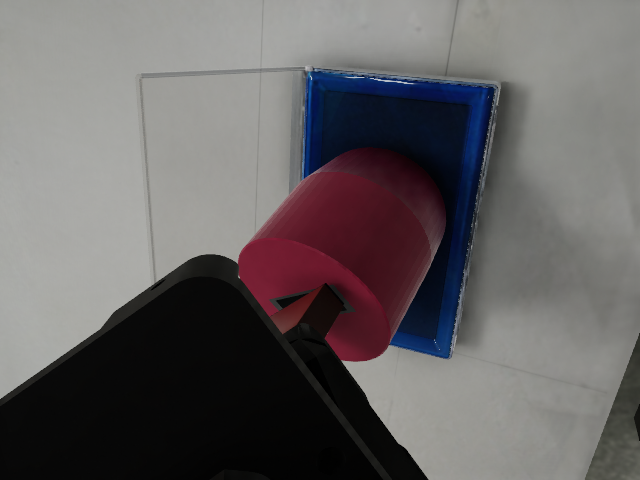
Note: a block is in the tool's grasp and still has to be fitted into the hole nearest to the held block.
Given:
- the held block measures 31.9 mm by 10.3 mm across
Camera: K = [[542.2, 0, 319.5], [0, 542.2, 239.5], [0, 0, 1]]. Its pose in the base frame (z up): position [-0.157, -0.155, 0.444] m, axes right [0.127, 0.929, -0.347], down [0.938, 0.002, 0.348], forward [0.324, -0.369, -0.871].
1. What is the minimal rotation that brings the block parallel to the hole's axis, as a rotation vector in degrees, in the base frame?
[10, 12, -1]
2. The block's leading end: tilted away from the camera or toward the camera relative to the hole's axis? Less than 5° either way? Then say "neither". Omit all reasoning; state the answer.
away
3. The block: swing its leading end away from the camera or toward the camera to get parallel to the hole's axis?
toward
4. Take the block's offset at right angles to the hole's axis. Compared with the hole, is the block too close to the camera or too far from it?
Too close
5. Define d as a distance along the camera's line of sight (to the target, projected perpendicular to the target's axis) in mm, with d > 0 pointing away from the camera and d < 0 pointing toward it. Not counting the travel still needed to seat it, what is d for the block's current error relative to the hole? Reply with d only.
-7.5
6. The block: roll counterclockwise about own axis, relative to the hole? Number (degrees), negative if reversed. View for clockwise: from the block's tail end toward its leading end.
7
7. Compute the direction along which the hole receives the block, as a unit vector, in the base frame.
[-0.36, 0.23, -0.91]
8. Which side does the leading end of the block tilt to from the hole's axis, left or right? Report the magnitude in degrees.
0°
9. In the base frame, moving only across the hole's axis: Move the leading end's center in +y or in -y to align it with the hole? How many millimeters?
4.2 mm -y
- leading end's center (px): [305, 310]
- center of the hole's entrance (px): [309, 305]
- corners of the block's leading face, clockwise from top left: [269, 315], [326, 281], [345, 303], [287, 335]
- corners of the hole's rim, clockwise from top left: [275, 300], [328, 288], [347, 310], [293, 319]
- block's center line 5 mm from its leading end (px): [299, 318]
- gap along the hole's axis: 6.9 mm
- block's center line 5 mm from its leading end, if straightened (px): [298, 320]
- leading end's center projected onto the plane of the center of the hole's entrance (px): [315, 296]
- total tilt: 16°
